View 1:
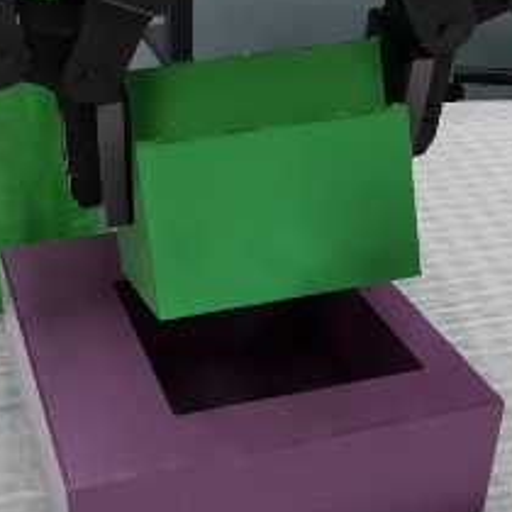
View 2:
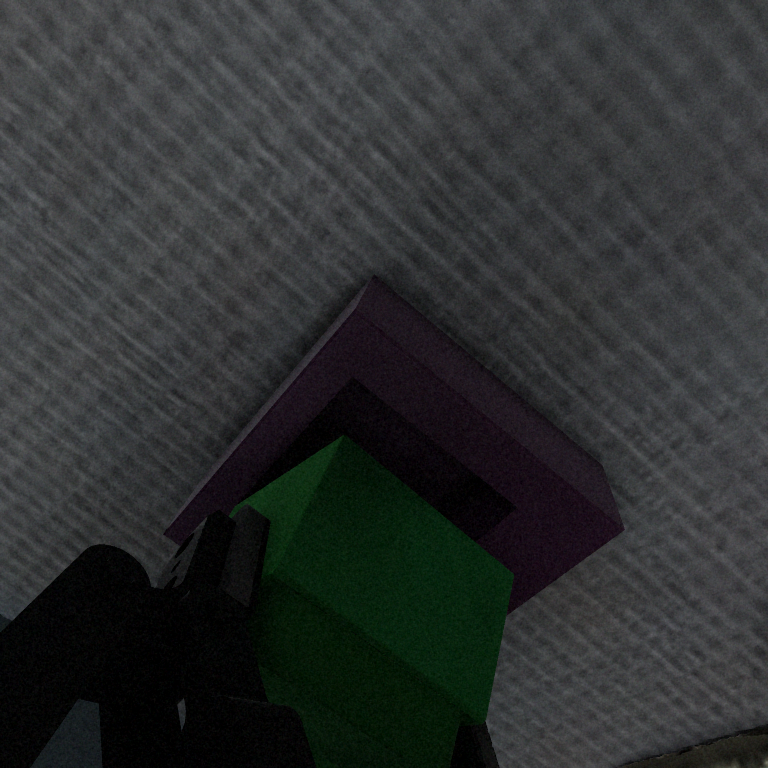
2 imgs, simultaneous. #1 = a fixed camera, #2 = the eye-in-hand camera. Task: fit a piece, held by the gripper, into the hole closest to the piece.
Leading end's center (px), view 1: (257, 273)
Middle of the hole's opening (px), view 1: (257, 322)
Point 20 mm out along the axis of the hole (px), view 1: (260, 254)
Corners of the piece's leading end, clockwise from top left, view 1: (122, 271), (333, 237), (422, 275), (158, 320)
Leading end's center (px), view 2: (365, 538)
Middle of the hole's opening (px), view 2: (372, 505)
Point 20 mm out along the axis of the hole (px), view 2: (361, 549)
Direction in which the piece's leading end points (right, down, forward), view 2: [0.31, -0.64, 0.70]
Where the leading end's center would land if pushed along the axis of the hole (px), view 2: (372, 507)
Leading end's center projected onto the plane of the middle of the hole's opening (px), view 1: (255, 321)
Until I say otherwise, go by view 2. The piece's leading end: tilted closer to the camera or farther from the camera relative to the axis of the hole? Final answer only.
Closer
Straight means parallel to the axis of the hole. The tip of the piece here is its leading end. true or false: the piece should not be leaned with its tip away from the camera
false
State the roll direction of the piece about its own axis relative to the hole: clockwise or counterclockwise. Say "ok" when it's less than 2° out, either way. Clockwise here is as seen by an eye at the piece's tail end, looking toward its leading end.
Clockwise
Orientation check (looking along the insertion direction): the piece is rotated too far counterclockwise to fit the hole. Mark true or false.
False
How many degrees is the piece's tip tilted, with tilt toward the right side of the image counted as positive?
8°
